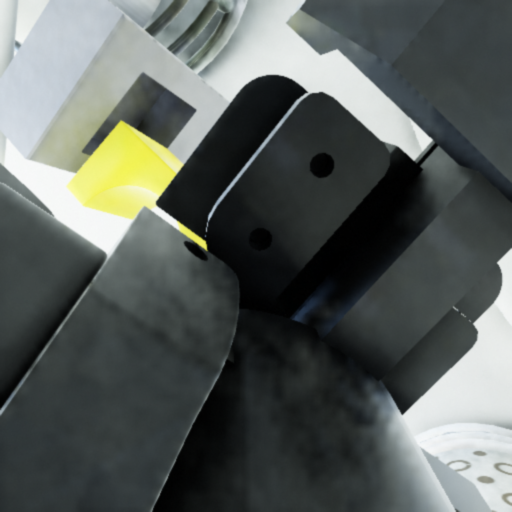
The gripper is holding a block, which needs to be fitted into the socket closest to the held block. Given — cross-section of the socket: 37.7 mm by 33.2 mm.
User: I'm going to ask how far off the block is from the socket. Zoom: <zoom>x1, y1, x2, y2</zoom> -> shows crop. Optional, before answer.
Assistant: <zoom>0, 0, 300, 300</zoom>
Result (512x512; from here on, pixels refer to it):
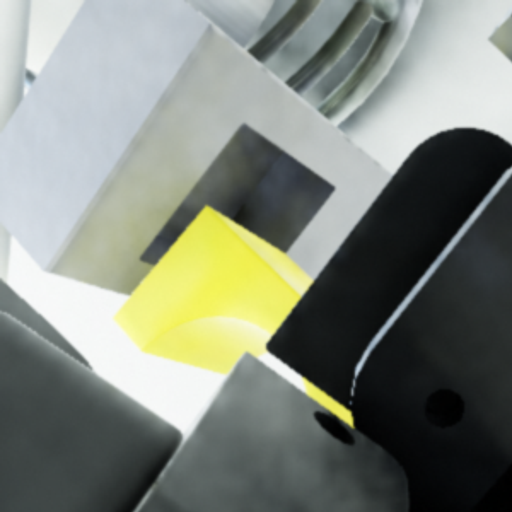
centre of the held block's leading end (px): (205, 283)
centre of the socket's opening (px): (245, 220)
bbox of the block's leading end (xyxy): [109, 201, 287, 350]
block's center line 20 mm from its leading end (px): (264, 344)
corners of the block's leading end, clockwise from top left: (200, 201), (287, 254), (209, 350), (109, 317)
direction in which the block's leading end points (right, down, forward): [-0.68, -0.67, 0.29]
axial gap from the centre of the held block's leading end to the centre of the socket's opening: 4.9 mm
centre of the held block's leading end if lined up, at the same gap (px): (259, 234)
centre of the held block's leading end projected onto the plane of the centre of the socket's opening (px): (191, 269)
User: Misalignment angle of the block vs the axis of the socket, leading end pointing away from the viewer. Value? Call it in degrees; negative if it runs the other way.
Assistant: -1
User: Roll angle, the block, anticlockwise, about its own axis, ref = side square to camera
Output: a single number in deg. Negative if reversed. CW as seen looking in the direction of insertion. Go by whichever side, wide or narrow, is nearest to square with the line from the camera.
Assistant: 13
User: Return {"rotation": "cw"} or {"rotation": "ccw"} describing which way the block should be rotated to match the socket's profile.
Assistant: {"rotation": "ccw"}
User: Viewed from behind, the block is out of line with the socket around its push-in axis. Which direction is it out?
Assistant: Clockwise
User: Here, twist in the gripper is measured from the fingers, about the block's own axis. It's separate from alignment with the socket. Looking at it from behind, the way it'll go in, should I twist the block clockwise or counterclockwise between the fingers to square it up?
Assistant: counterclockwise
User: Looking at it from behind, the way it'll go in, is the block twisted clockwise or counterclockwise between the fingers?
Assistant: clockwise
